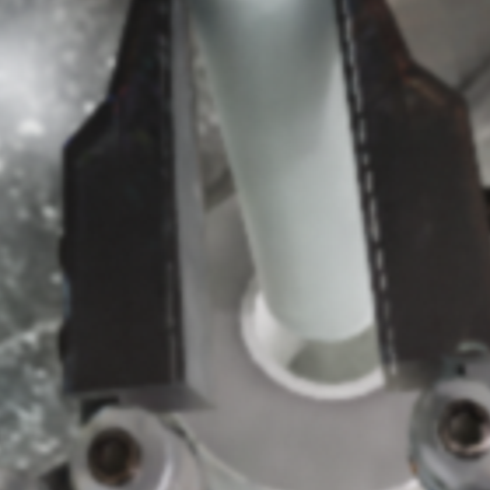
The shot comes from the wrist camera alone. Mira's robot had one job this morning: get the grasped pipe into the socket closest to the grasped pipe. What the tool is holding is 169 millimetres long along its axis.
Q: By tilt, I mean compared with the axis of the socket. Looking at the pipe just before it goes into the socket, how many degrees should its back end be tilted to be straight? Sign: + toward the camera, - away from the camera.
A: +5°
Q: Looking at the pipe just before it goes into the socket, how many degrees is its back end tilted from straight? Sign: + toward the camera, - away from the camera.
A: -5°
